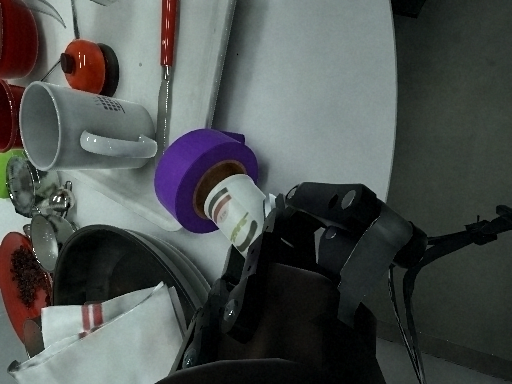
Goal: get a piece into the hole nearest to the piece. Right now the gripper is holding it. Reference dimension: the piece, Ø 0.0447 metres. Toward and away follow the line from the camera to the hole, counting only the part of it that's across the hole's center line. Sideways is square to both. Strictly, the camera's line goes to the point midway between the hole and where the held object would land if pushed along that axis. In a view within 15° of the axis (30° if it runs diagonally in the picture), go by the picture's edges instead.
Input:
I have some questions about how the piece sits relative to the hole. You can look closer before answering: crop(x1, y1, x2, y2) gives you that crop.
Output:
crop(180, 140, 300, 260)
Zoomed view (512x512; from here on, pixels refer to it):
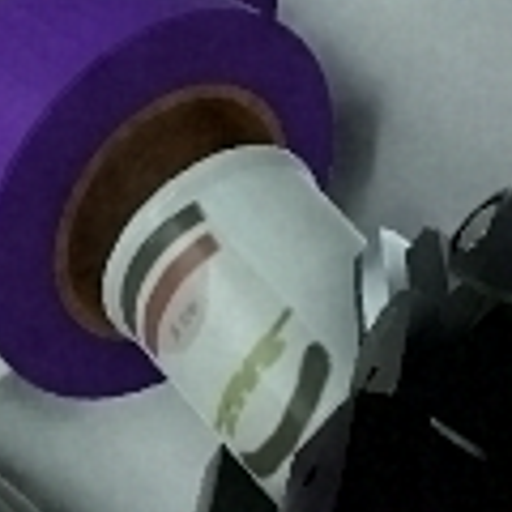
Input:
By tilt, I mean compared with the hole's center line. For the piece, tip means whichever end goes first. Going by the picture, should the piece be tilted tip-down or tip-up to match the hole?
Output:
tip-down
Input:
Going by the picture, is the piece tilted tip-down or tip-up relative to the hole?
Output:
tip-up
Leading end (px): (209, 242)
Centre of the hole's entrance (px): (180, 217)
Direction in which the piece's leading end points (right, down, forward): [-0.61, -0.61, 0.50]
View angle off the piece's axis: 56°
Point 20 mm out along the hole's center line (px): (249, 269)
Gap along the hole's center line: 8.5 mm
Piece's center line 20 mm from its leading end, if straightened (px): (281, 297)
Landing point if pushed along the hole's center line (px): (180, 221)
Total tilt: 11°
